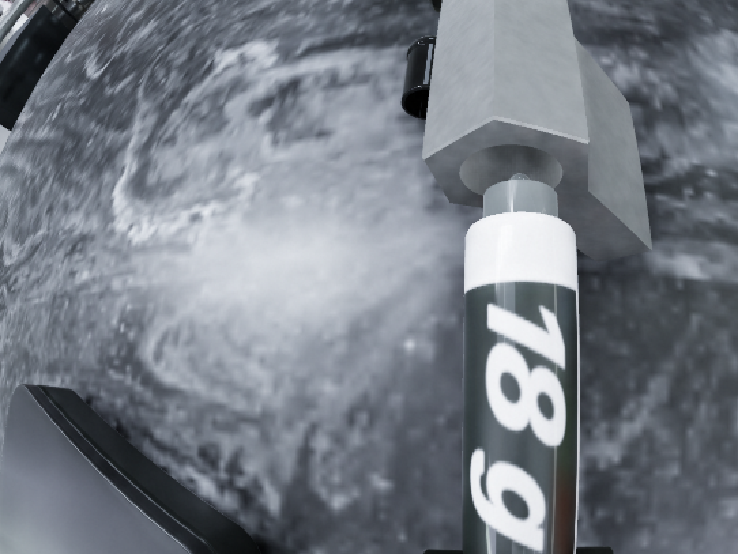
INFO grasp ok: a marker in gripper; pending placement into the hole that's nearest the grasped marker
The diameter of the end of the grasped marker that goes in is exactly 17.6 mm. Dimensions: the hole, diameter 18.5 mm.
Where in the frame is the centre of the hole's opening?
[511, 174]

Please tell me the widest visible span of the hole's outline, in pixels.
103

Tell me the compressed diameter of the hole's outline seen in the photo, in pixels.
55

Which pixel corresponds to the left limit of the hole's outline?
[459, 176]

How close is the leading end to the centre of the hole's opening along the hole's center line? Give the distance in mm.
2.6 mm

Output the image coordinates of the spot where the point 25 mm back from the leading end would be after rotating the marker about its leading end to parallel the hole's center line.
[521, 315]

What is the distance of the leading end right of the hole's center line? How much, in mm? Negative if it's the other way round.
1.5

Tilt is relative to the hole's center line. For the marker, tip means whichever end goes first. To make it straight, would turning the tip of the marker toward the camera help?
No

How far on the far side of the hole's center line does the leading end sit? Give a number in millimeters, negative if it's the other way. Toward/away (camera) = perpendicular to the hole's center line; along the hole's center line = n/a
-3.9
